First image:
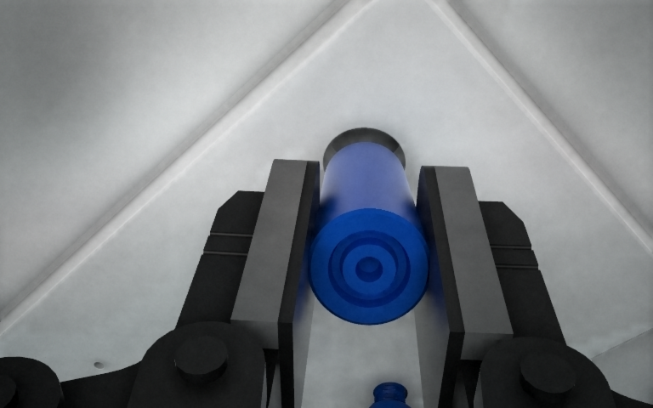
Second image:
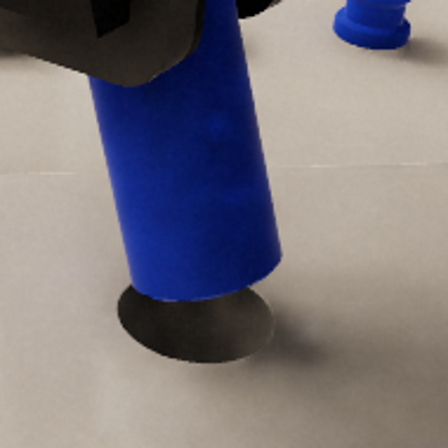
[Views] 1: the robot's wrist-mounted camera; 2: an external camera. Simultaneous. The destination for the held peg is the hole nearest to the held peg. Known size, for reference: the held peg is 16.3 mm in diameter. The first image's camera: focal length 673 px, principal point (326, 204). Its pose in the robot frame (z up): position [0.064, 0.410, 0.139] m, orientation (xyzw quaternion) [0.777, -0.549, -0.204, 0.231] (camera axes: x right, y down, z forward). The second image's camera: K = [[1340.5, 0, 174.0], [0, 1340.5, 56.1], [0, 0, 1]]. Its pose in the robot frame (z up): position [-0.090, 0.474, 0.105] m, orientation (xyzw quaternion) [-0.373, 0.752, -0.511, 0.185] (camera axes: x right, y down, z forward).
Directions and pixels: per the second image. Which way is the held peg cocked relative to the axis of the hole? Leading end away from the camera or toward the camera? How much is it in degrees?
10° toward
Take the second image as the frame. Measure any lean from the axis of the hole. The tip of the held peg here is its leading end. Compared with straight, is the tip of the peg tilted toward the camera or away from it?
The tip is tilted 10° toward the camera.
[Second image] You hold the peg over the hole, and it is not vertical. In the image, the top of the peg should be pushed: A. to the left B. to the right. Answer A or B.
B
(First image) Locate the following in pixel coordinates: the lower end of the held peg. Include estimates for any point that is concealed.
(364, 181)
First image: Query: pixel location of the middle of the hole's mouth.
(364, 164)
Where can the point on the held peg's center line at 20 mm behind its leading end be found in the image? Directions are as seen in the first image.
(366, 209)
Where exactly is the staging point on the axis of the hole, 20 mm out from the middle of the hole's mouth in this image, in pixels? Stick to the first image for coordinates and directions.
(362, 222)
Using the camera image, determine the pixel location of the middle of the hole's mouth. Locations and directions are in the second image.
(196, 313)
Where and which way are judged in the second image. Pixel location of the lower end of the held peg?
(207, 270)
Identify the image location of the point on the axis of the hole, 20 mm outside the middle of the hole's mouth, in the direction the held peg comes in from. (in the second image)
(217, 150)
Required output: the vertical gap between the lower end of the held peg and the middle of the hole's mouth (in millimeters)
5.7
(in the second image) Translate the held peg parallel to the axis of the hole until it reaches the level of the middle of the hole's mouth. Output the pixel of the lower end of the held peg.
(201, 314)
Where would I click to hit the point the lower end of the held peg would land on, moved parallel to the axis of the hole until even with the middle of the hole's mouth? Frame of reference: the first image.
(365, 166)
